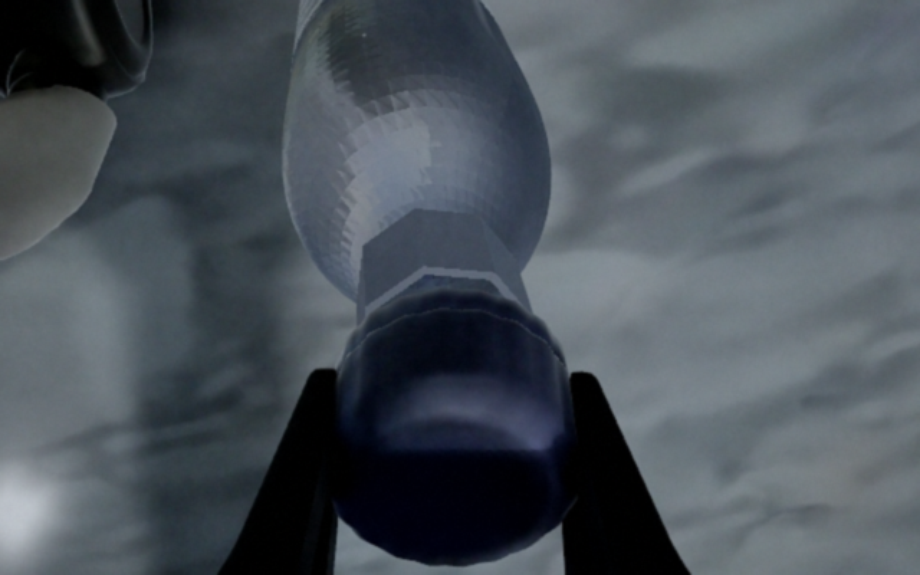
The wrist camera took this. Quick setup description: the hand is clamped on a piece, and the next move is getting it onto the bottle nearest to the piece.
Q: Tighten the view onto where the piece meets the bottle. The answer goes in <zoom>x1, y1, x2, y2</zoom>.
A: <zoom>210, 155, 630, 575</zoom>
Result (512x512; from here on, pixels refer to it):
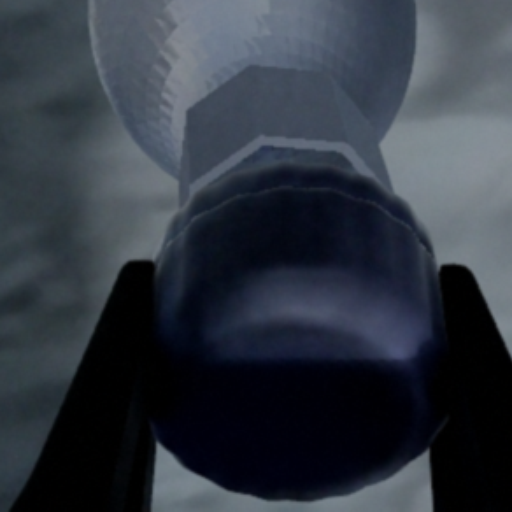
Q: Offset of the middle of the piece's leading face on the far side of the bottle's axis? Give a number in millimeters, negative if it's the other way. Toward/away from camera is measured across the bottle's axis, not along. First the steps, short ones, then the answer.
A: Leading end at (294, 265), bottle at (288, 229)
Gap along the axis ≈ 12.5 mm
Pushed straight on, it lands at (285, 211)
Its miss has a component of 18.0 px closer to the camera
Scale that way ≈ 6.33 px/mm
Offset = 18.0 / 6.33 = 2.8 mm
So: -2.8
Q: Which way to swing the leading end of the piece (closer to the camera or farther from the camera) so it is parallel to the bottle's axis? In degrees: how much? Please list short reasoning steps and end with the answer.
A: Leading end at (294, 265)
20 mm back along its center line: (297, 385)
If it were straight, that would be at (312, 371)
The difference has a component of 11.5 px farther from the camera
At about 7.06 px/mm, that's 11.5 / 7.06 = 1.6 mm
Its rear end leans asin(1.6 / 20) = 5° that way, so its leading end points closer to the camera
So: farther, 5°
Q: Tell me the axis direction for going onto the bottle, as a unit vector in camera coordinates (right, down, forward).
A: [-0.10, -0.50, 0.86]
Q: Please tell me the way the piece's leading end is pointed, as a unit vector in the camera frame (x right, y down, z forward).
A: [-0.02, -0.58, 0.81]
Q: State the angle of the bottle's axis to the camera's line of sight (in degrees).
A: 34°
